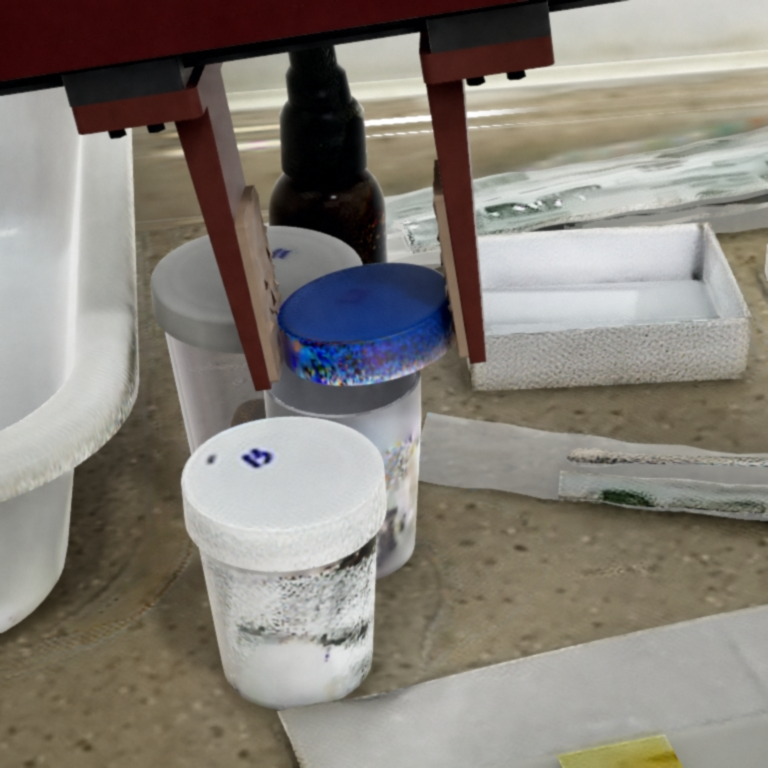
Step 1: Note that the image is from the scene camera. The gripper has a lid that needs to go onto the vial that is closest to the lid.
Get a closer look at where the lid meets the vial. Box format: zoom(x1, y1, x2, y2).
zoom(170, 210, 520, 560)
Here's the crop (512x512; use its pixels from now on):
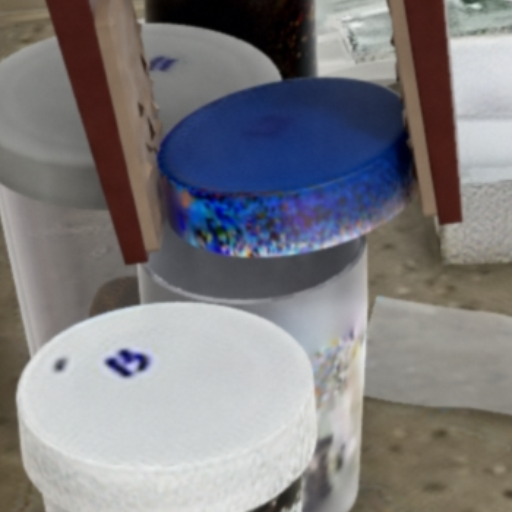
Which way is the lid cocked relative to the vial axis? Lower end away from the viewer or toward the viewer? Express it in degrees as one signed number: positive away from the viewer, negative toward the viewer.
-3
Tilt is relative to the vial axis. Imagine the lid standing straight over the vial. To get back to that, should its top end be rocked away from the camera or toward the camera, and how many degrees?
Toward the camera, 3 degrees.
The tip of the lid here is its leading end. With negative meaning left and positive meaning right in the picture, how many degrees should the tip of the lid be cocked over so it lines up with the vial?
-7°
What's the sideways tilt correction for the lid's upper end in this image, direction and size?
Right, 7°
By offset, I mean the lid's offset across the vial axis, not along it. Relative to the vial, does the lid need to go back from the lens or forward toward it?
Back from the lens, 3.4 mm.
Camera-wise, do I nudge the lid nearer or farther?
farther
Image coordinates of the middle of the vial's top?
(250,240)
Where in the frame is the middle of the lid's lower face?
(295,193)
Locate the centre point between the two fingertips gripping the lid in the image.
(294,202)
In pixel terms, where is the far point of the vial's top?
(249,183)
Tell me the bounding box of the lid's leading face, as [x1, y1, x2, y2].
[166, 133, 423, 258]
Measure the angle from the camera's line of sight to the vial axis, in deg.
59°
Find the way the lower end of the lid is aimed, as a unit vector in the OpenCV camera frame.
[0.16, 0.86, 0.47]
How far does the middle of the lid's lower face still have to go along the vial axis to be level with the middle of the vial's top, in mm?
10.2 mm
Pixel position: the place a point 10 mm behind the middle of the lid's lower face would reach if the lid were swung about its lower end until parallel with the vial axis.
(292,136)
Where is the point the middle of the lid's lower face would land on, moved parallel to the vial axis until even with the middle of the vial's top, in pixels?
(297,249)
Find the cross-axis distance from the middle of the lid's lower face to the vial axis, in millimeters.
8.1 mm
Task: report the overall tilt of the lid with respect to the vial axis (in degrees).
8°
